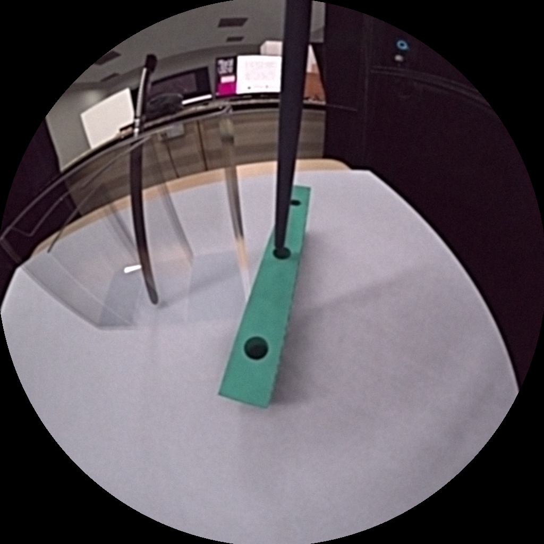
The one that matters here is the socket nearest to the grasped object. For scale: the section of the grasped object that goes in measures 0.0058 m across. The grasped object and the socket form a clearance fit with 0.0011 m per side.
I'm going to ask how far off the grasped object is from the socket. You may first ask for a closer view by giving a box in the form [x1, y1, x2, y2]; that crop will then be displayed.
[220, 180, 320, 280]
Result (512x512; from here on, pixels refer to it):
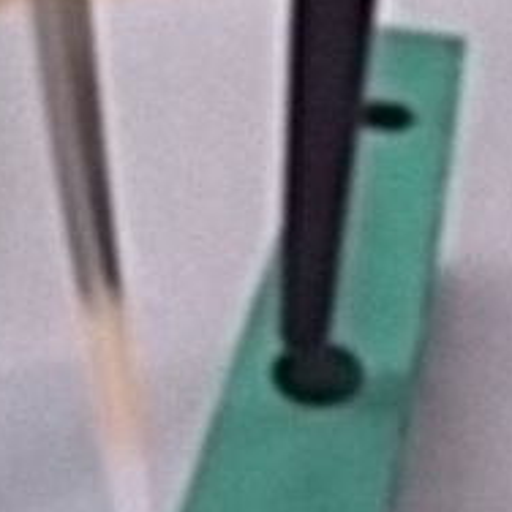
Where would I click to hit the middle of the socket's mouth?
(317, 372)
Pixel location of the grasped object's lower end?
(302, 350)
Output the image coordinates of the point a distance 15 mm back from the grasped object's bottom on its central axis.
(317, 187)
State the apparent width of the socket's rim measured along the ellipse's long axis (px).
96
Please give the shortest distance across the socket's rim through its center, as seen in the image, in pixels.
70
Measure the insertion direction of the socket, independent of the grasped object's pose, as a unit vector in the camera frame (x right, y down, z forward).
[0.01, 0.60, 0.80]
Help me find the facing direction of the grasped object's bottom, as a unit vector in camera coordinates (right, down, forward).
[-0.05, 0.68, 0.73]
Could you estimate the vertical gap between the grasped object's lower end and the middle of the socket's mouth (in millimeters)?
5.0
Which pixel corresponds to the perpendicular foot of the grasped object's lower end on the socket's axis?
(319, 331)
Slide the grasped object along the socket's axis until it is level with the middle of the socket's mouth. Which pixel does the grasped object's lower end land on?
(301, 392)
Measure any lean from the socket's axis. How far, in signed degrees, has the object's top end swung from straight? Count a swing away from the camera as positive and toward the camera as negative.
+6°
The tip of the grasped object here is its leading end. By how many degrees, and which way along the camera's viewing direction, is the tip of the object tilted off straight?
6° toward the camera
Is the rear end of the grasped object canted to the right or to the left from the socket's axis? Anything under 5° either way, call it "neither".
neither
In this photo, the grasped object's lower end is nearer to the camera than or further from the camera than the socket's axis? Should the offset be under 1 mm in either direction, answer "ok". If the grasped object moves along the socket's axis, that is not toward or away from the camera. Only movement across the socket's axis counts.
nearer
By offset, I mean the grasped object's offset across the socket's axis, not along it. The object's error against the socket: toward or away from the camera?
Toward
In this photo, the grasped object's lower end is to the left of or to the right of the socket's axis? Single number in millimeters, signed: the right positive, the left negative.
-1.3
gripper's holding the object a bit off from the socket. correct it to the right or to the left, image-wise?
to the right
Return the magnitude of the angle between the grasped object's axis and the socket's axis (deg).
6
